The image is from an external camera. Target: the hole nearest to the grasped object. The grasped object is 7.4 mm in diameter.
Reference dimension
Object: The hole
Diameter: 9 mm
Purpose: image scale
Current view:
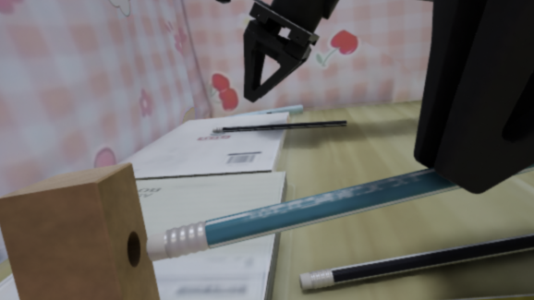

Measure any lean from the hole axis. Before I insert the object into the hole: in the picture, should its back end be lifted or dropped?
Dropped
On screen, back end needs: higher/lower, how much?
Lower, 2°
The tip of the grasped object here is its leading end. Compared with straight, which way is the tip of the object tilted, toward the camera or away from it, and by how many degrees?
Away from the camera, 5°
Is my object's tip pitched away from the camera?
Yes.
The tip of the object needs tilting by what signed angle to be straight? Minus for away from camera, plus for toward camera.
+5°
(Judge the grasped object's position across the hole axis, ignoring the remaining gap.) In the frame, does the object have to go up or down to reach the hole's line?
It has to go up in the frame.
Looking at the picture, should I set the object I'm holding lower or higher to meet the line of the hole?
higher
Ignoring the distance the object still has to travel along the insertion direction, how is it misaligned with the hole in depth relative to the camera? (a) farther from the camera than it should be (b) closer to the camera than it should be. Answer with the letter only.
b
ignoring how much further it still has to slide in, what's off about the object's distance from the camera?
it's too close
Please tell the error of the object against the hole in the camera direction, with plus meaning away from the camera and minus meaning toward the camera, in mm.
-2.0 mm
